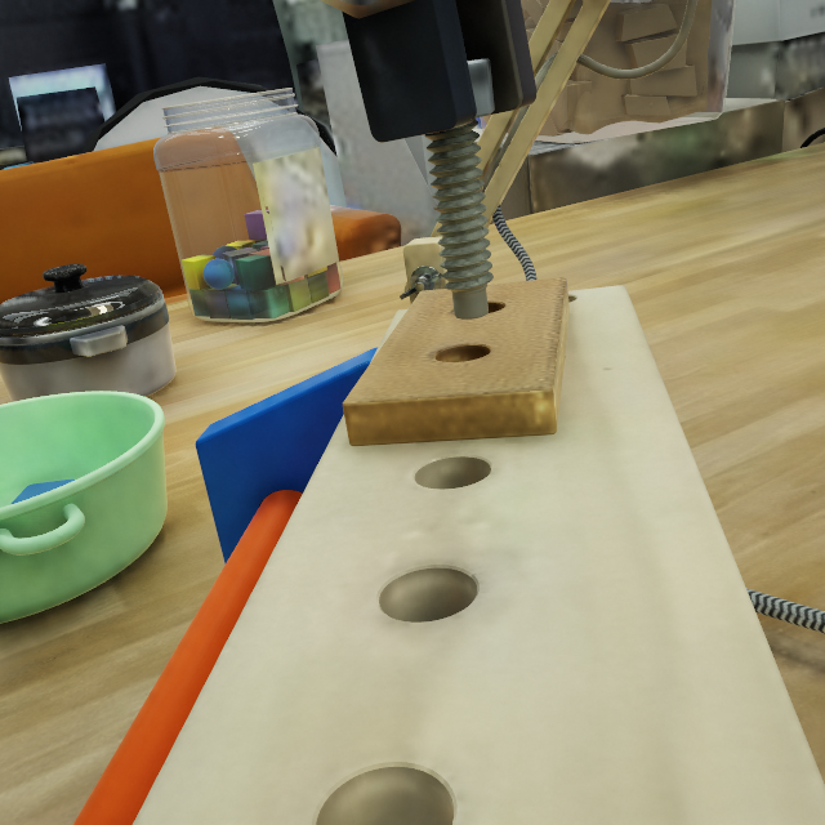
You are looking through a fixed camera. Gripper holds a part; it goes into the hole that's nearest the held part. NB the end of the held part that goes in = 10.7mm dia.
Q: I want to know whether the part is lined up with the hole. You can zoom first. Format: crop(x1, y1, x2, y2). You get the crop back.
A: crop(360, 110, 690, 440)
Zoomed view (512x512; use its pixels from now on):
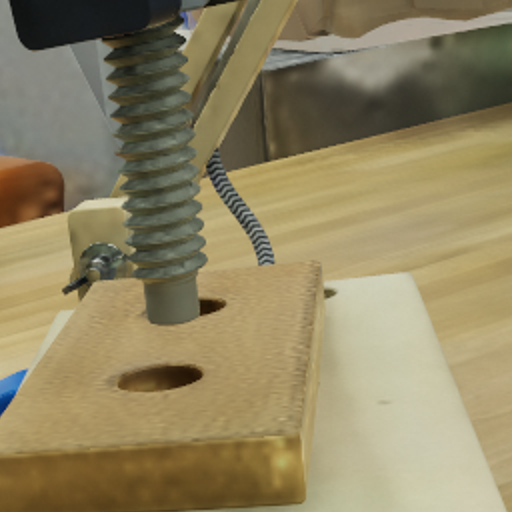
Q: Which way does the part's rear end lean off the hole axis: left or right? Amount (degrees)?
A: 1° right
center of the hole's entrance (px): [159, 377]
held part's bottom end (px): [173, 319]
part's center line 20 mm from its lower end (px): [158, 176]
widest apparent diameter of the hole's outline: 86 px
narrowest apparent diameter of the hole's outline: 25 px
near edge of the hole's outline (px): [161, 390]
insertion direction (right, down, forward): [0.14, 0.93, 0.35]
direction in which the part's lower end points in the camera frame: [0.13, 0.92, 0.36]
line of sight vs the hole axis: 73°
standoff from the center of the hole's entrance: 7.8 mm
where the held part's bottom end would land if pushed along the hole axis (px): [180, 372]
